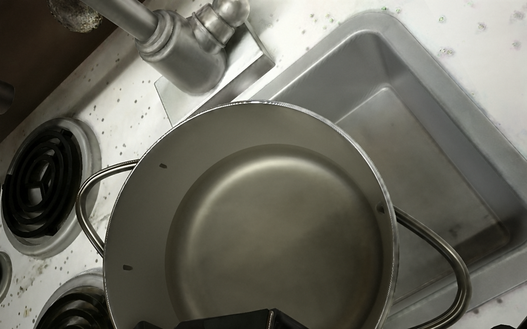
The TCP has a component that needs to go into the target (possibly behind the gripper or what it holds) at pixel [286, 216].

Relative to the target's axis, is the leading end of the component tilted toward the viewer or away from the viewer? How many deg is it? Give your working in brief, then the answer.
If it were straight, the component would be seen about 28° from end-on
It's seen about 16° from end-on
Its tail end leans 28 - 16 = 12° toward the viewer, so its leading end points away from the viewer
=> Away, 12°

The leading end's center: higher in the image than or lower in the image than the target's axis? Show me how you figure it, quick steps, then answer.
Leading end at (274, 253), target at (286, 216)
Gap along the axis ≈ 30.1 mm
Pushed straight in, it lands at (296, 256)
Its miss has a component of 36.6 px toward the bottom of the picture
Scale that way ≈ 1.61 px/mm
Offset = 36.6 / 1.61 = 22.7 mm
=> Lower

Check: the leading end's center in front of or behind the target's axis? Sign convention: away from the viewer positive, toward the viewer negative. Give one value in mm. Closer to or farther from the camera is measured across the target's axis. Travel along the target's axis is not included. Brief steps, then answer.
Leading end at (274, 253), target at (286, 216)
Gap along the axis ≈ 30.1 mm
Pushed straight in, it lands at (296, 256)
Its miss has a component of 17.7 px toward the viewer
Scale that way ≈ 1.45 px/mm
Offset = 17.7 / 1.45 = 12.2 mm
=> -12.2

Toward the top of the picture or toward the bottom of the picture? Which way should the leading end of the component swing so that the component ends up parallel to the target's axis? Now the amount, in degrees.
Up, 4°

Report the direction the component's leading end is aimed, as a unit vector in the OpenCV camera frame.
[0.29, 0.28, 0.92]

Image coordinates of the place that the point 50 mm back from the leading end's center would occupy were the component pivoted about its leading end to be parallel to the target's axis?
(223, 247)
